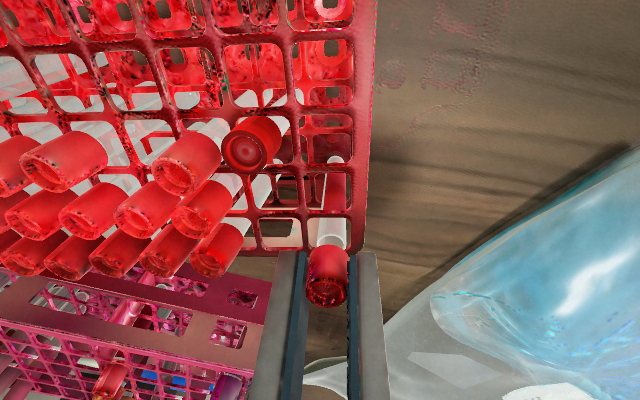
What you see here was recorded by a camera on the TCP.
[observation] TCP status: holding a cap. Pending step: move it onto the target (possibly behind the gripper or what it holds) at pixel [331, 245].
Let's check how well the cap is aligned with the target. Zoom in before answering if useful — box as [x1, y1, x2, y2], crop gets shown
[280, 220, 380, 320]
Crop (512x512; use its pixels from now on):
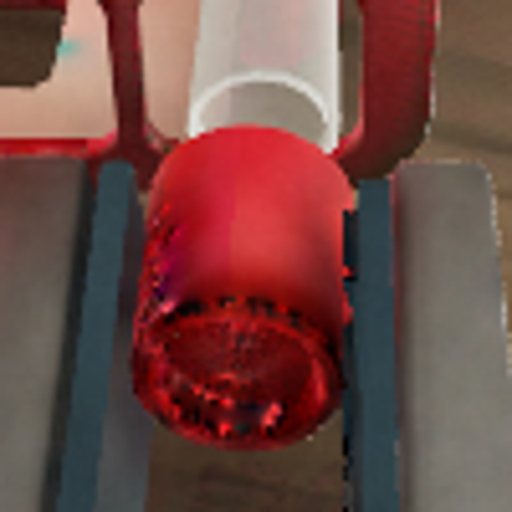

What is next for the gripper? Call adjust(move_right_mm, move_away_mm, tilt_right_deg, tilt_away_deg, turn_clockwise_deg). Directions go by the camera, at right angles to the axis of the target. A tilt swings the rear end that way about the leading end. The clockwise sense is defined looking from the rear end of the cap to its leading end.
adjust(0.5, -2.2, 1, 1, 0)

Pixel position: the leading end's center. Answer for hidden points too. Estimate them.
(251, 199)

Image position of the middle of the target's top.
(262, 130)

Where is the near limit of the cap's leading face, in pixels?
(255, 121)

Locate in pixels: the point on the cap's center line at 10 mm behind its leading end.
(243, 306)

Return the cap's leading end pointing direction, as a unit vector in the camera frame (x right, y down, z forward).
[0.08, -0.53, 0.85]

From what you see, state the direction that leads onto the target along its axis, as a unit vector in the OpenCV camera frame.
[0.07, -0.55, 0.83]

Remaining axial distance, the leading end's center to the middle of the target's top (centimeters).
0.49 cm

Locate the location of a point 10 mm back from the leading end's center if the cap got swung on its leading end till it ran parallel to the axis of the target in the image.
(245, 309)

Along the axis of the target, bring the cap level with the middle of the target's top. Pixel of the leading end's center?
(254, 151)
